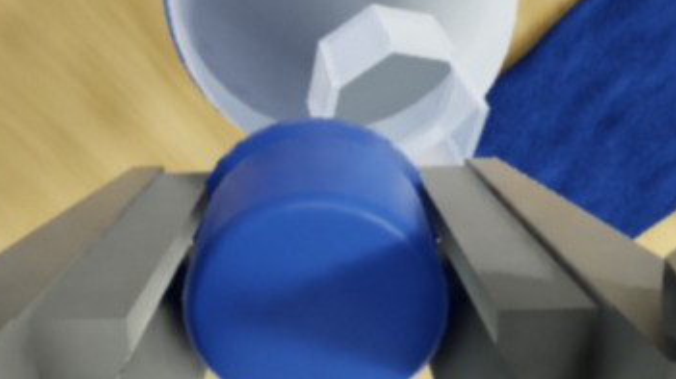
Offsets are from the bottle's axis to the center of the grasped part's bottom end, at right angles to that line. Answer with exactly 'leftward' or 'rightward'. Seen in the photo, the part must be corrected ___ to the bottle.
rightward
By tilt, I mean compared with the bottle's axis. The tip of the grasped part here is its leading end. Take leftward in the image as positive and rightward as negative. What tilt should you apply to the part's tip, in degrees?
3°
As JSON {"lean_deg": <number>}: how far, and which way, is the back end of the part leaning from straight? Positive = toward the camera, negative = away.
{"lean_deg": 8}
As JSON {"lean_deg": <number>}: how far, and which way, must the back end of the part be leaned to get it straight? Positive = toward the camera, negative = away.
{"lean_deg": -8}
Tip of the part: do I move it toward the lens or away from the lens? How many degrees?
Toward the lens, 8°
